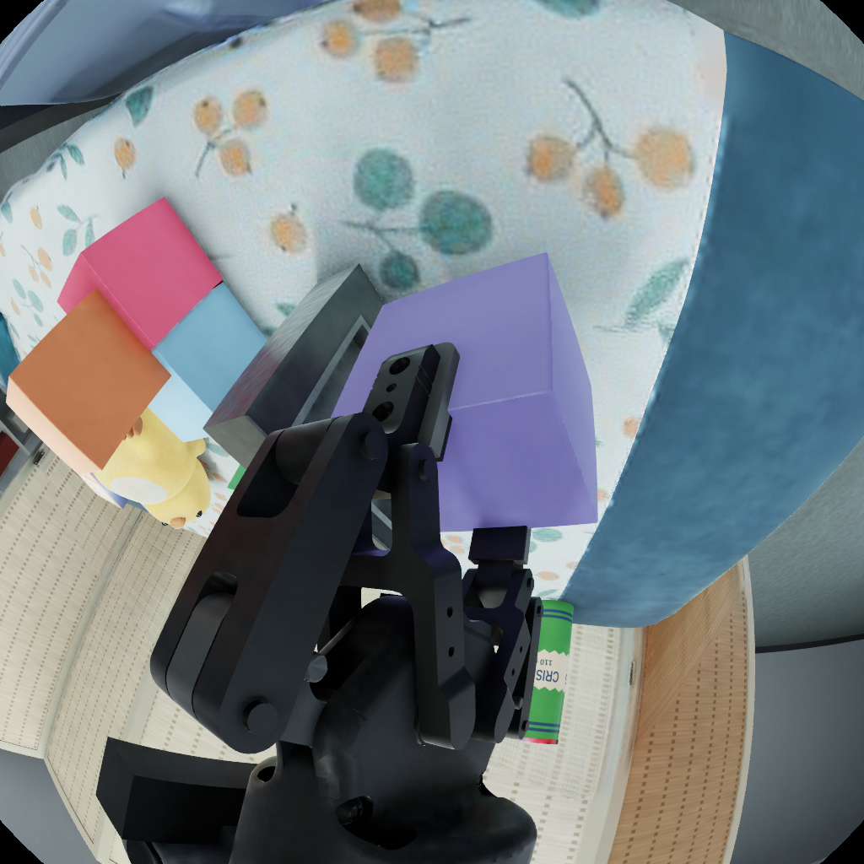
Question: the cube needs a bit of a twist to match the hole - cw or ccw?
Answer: cw
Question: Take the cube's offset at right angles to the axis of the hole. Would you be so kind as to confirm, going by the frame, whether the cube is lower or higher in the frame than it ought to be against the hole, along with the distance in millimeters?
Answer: Lower, 0.9 mm
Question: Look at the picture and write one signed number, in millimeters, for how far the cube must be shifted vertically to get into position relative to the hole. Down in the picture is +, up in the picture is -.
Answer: -0.9 mm
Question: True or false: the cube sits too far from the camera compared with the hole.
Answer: False
